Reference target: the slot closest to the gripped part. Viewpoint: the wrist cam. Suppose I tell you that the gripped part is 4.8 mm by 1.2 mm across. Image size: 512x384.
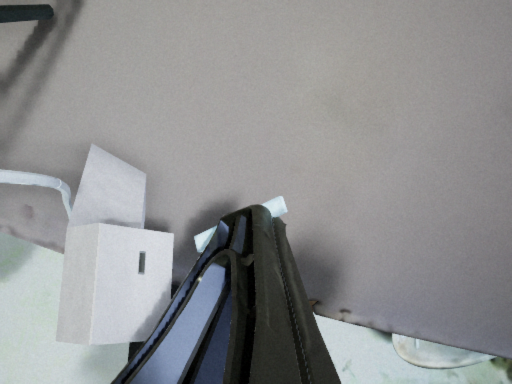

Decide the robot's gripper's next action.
Tilt the gripped part's rear end 15° down in the image, pivoting on its leading end. Turn it 4° clockwise, as seen from its rear end. Move the gripped part 3.8 mm down in the image and 8.3 mm closer to the camera. Then push it straight in.
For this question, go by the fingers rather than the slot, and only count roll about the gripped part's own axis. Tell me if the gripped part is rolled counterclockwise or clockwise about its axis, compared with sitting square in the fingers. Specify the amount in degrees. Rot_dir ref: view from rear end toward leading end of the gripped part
24° counterclockwise
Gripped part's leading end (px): [196, 244]
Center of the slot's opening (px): [142, 262]
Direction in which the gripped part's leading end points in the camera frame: [-0.74, 0.38, 0.56]
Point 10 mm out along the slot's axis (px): [165, 261]
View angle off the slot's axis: 37°
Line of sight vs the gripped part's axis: 47°
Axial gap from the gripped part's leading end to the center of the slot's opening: 14.0 mm
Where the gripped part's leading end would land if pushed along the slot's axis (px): [164, 247]
